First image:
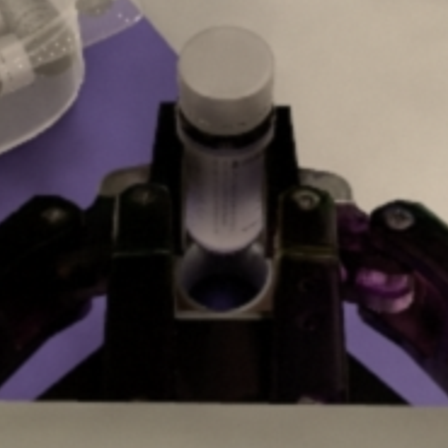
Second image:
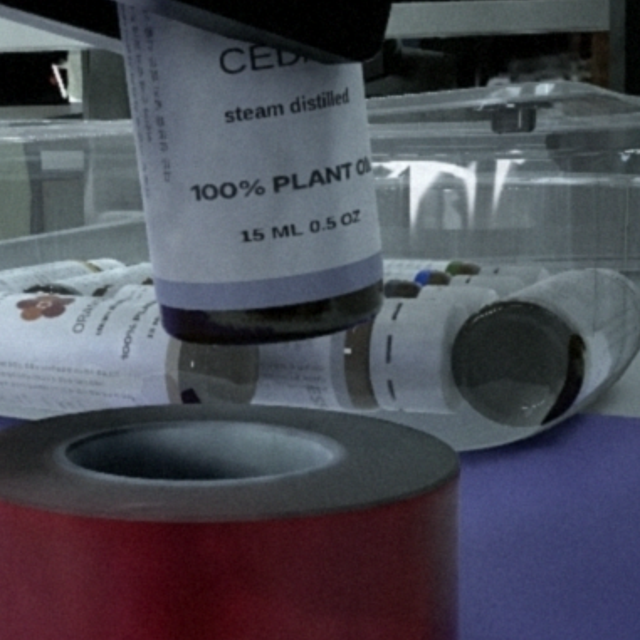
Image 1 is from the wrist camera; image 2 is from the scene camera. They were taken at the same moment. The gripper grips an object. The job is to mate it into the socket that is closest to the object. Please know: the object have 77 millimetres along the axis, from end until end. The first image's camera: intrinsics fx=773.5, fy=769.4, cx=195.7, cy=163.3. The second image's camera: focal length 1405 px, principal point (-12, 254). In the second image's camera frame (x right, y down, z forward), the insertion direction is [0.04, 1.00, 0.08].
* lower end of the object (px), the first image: (224, 222)
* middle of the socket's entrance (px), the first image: (224, 270)
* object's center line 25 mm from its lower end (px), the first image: (224, 180)
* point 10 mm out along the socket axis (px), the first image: (223, 253)
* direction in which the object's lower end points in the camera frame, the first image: [0.03, 0.52, 0.85]
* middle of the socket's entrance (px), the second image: (197, 450)
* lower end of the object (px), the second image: (272, 322)
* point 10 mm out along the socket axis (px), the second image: (195, 355)
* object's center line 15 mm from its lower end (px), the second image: (255, 181)
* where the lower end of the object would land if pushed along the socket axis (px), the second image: (274, 440)
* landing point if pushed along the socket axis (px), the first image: (224, 244)

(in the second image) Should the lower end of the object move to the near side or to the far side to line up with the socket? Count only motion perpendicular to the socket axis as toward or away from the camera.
near side

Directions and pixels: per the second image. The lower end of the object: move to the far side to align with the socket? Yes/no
no

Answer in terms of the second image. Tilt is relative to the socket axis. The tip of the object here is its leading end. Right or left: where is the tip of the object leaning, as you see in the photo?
right

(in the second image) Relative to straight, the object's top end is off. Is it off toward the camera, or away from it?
toward

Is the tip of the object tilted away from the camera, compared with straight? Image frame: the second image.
Yes

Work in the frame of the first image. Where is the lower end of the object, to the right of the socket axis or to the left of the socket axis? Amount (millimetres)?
0 mm

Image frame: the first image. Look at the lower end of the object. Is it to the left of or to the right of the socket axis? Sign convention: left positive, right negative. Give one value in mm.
0
